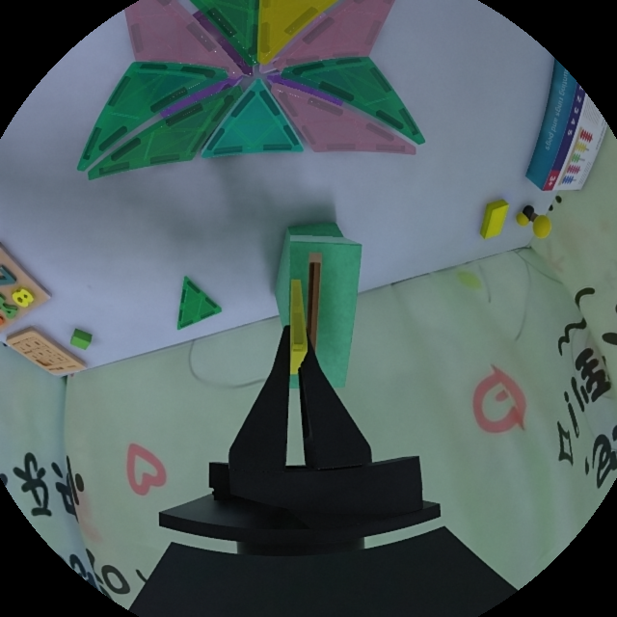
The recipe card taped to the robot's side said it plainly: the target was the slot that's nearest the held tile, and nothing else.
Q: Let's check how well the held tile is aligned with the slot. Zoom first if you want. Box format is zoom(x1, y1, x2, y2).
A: zoom(170, 190, 420, 440)
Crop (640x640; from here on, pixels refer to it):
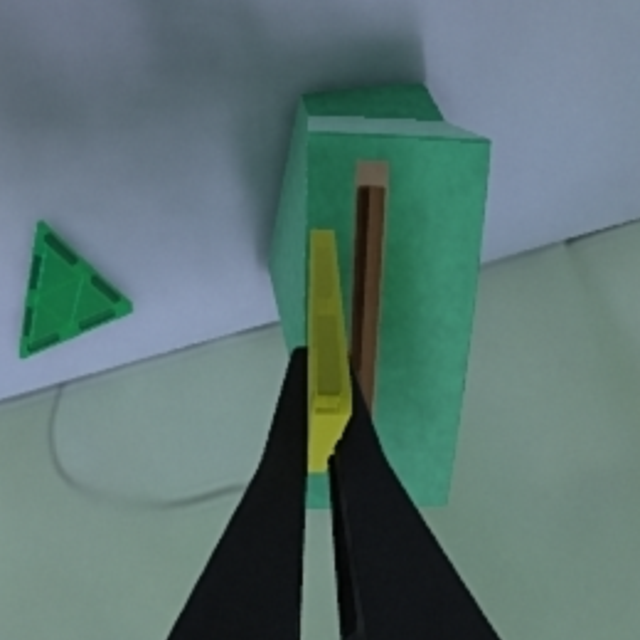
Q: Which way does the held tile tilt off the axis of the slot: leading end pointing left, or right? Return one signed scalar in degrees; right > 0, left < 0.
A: 1
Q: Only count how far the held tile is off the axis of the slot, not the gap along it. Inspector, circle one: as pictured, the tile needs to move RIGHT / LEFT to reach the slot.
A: Right
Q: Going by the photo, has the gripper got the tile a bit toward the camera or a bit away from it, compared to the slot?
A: A bit away from the camera, 4.6 mm.
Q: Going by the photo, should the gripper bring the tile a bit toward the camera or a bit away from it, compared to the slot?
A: A bit toward the camera, 4.6 mm.
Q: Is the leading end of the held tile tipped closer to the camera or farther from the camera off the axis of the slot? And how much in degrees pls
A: 3° closer
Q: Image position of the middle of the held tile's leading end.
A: (318, 360)
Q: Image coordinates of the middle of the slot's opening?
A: (365, 318)
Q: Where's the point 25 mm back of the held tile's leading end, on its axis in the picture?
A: (319, 416)
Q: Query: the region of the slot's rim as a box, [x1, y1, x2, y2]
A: [347, 185, 385, 431]
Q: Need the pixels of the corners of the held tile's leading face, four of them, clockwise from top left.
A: (310, 228), (334, 229), (325, 465), (306, 465)
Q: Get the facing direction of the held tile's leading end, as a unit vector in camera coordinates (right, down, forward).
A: [-0.06, -0.42, 0.90]
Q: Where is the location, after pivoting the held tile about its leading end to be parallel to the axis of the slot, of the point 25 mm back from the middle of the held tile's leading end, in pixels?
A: (320, 410)
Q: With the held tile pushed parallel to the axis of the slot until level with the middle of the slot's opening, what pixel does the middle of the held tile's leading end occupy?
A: (317, 340)
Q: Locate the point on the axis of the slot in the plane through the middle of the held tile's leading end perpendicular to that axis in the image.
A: (369, 337)
